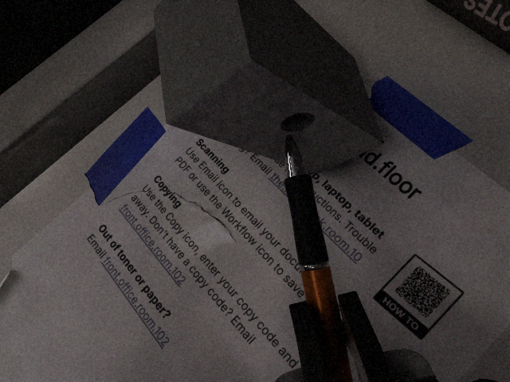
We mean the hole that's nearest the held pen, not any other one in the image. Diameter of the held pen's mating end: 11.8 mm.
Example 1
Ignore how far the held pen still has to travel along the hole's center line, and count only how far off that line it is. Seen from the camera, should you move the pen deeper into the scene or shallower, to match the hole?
Shallower
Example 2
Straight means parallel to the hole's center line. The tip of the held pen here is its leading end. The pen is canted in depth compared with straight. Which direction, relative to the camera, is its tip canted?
Toward the camera
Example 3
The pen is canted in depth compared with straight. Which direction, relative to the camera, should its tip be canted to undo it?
Away from the camera
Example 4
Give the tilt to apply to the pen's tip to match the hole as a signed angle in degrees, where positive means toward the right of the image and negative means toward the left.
-3.0°
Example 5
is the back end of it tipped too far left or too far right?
left
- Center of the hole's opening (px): (297, 122)
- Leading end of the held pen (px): (288, 135)
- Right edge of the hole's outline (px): (314, 117)
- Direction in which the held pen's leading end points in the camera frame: [-0.18, -0.98, 0.11]
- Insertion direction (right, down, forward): [-0.18, -0.92, 0.33]
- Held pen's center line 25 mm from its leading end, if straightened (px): (302, 190)
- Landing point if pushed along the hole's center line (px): (287, 130)
